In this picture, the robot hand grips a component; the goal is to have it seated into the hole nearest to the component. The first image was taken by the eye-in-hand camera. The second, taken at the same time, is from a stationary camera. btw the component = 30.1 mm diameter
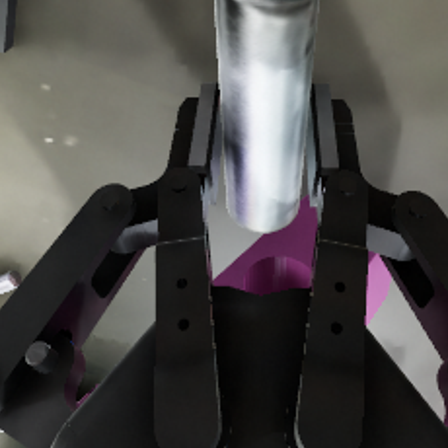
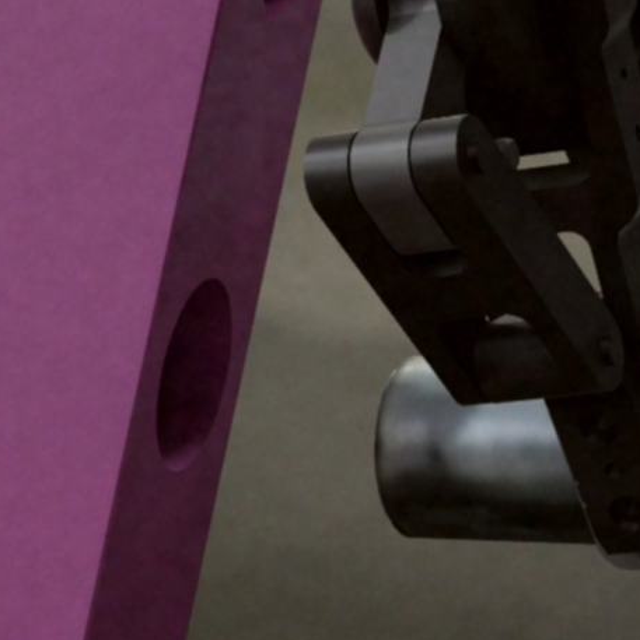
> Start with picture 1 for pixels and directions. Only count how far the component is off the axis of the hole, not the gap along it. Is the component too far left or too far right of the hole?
left

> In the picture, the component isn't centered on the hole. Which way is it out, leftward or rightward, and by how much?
Leftward, 8.9 mm

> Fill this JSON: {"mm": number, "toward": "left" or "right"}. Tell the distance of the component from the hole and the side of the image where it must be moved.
{"mm": 8.9, "toward": "right"}

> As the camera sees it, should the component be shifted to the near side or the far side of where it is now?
the near side

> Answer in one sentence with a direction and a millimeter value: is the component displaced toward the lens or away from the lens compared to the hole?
It is displaced 11.5 mm away from the lens.

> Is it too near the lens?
No

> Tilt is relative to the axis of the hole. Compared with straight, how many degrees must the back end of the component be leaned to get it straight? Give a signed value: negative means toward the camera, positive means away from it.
+12°

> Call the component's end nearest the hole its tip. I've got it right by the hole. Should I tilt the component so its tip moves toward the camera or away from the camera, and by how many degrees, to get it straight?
Tip toward the camera, 12°

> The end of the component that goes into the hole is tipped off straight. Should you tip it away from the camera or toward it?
toward
